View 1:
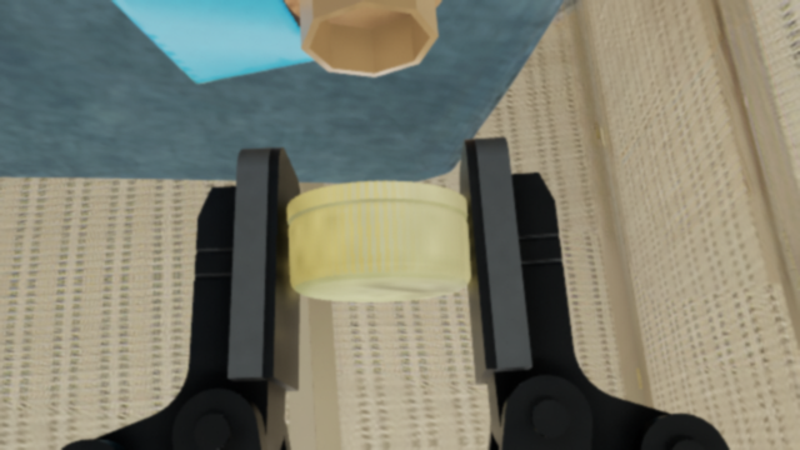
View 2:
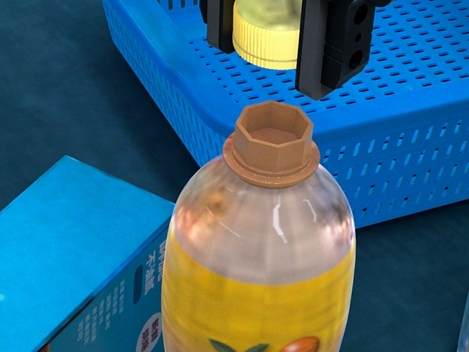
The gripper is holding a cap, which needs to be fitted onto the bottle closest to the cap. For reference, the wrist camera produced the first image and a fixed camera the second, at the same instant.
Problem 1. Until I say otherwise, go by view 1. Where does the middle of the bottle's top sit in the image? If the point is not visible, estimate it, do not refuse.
[369, 42]
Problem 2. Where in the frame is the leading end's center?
[377, 207]
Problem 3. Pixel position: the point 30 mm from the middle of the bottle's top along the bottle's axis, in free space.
[378, 196]
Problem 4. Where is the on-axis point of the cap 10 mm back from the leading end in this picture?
[379, 265]
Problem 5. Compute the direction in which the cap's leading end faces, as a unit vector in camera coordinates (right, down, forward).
[-0.03, -0.97, 0.24]
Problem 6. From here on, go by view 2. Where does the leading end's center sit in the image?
[281, 40]
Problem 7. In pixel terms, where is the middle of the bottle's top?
[274, 123]
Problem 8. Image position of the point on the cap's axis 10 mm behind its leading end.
[281, 14]
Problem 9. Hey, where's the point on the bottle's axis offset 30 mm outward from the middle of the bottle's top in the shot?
[282, 45]
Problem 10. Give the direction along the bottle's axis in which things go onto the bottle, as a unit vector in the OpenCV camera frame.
[-0.06, 0.78, 0.62]
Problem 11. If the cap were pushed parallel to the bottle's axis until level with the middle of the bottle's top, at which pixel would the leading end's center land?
[274, 123]
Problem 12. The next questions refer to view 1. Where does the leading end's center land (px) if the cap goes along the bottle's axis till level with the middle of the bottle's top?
[368, 43]
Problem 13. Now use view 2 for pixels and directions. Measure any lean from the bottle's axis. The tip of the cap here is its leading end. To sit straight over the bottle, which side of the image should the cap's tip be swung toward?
Left
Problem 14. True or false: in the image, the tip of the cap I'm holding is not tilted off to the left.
True
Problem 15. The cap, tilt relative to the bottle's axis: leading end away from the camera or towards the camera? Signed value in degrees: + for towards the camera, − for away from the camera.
-2
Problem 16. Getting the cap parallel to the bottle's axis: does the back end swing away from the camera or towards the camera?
Away
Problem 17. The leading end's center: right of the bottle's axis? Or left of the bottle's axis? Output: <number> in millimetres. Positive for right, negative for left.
0
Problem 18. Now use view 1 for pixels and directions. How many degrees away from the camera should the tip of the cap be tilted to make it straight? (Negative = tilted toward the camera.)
4°
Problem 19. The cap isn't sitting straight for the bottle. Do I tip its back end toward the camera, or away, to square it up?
Toward
